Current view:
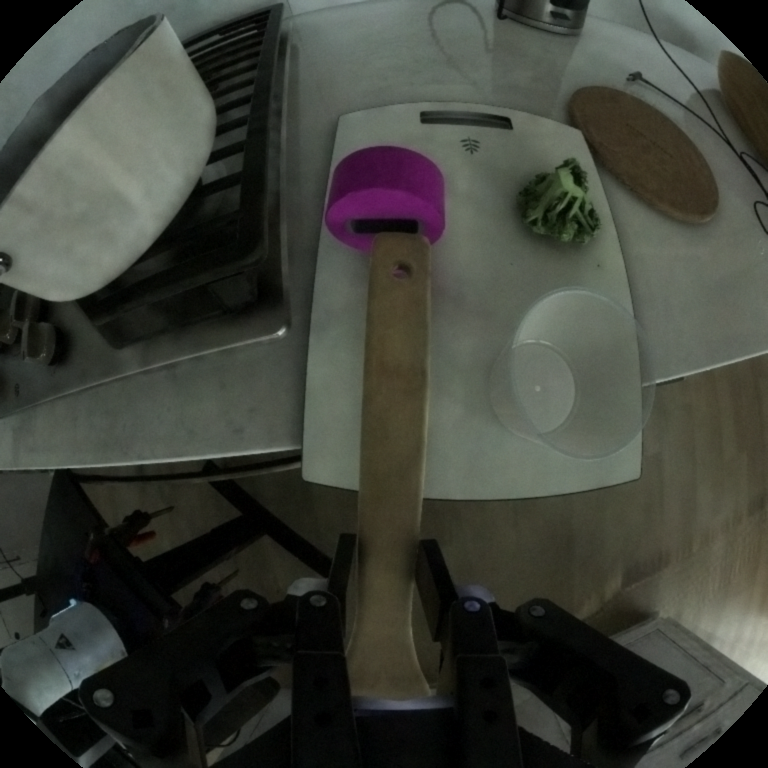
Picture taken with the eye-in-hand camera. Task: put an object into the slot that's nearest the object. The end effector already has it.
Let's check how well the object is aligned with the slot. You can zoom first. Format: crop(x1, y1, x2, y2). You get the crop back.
crop(290, 120, 600, 430)
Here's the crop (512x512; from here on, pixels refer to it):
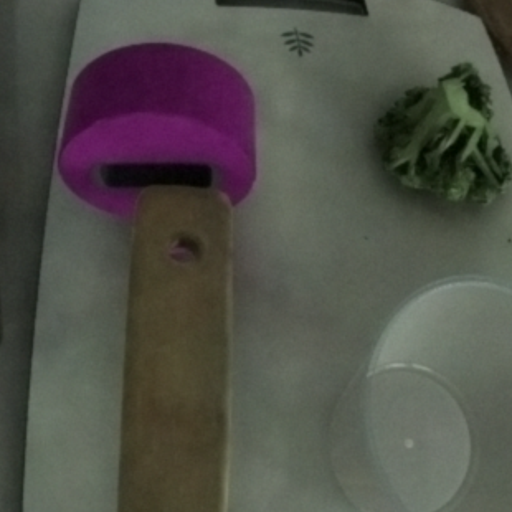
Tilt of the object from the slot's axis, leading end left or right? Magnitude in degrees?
Left, 1 degree
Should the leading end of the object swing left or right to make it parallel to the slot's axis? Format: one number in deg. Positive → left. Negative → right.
-1
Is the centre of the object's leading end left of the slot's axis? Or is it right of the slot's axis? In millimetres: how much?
Right, 8.1 mm
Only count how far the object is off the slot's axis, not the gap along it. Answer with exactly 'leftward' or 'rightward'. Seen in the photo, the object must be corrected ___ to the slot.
leftward
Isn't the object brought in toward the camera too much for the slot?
Yes
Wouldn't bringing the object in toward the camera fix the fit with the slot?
No
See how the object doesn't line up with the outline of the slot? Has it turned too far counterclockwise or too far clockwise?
clockwise
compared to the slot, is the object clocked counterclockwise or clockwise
clockwise
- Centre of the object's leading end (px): [184, 189]
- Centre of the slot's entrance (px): [156, 175]
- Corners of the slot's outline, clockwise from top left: [97, 164], [212, 164], [212, 188], [104, 187]
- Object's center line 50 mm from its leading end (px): [177, 366]
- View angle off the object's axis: 57 degrees
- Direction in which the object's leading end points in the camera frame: [0.05, -0.99, 0.13]
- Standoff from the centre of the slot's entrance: 6.5 mm
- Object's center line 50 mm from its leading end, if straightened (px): [173, 366]
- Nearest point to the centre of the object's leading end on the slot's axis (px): [154, 195]
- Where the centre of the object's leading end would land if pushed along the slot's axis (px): [185, 170]
